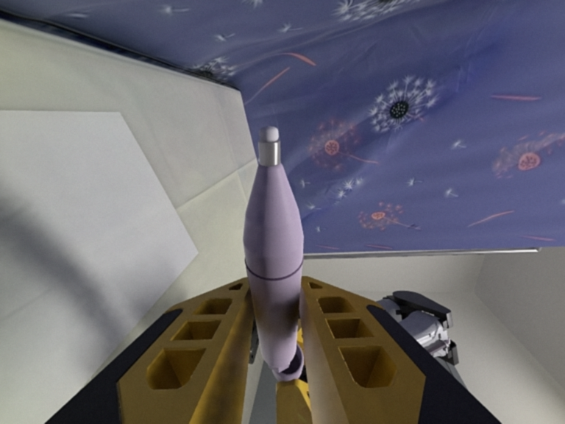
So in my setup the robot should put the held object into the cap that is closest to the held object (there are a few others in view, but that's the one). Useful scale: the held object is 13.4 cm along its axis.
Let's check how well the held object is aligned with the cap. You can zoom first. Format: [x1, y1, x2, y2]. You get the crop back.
[220, 300, 320, 400]
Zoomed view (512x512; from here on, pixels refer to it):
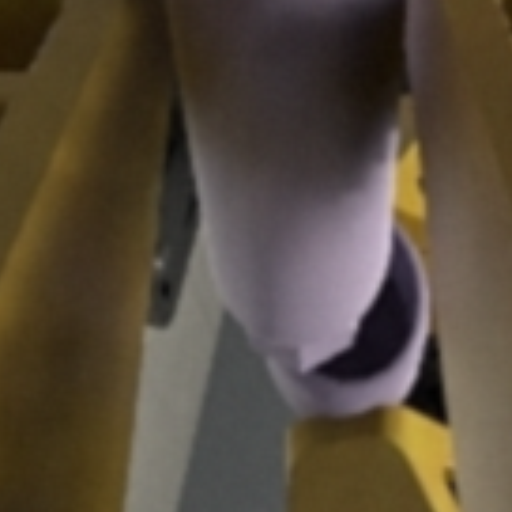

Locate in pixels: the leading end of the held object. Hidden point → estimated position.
(301, 285)

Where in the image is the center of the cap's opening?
(347, 289)

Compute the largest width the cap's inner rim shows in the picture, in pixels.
175

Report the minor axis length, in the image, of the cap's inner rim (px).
142

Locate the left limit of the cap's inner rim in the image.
(276, 276)

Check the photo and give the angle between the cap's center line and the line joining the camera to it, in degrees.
20

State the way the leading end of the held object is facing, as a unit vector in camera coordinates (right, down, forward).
[0.01, 0.85, 0.53]

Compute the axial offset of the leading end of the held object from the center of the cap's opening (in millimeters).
3.4

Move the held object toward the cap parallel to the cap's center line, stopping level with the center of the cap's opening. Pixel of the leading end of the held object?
(300, 297)

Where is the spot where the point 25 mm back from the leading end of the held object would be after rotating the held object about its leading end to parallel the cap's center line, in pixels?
(309, 188)

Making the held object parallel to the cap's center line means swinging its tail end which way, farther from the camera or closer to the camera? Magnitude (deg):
1° farther

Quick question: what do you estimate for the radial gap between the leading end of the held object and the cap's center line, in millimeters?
6.1
